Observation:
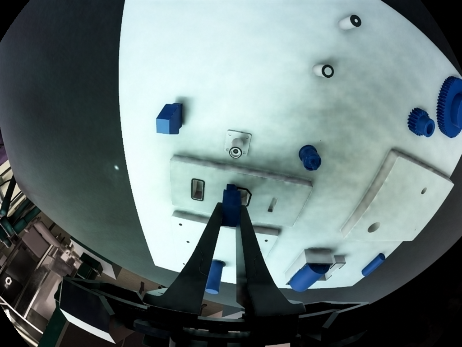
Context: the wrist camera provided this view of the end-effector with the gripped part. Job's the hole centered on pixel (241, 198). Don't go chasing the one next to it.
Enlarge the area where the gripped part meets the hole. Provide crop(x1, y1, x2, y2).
crop(170, 150, 270, 250)
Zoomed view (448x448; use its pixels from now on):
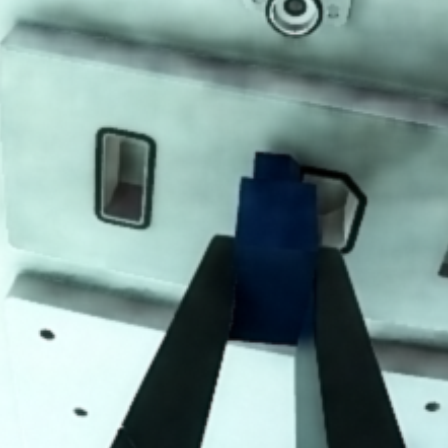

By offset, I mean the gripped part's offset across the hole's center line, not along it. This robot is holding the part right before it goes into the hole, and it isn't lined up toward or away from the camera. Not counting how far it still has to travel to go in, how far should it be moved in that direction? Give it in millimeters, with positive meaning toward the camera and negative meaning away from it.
-7.0 mm

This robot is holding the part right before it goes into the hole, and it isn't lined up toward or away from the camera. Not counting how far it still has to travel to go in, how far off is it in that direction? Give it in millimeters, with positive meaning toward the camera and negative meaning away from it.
+7.0 mm

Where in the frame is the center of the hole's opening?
(322,218)

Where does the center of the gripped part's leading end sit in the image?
(273,191)

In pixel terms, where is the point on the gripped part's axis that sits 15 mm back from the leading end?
(271,249)

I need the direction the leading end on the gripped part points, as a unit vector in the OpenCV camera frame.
[0.02, -0.54, 0.84]

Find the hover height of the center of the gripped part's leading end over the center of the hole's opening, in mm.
2.6

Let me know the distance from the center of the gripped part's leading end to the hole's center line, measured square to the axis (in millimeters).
11.7
